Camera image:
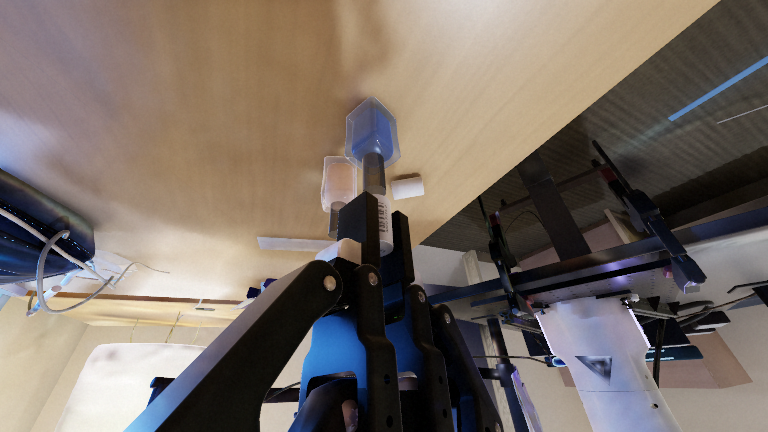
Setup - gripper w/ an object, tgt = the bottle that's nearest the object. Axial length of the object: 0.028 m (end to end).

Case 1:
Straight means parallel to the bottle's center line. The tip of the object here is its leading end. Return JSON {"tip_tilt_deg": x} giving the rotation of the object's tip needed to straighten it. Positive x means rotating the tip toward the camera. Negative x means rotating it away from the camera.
{"tip_tilt_deg": 4}
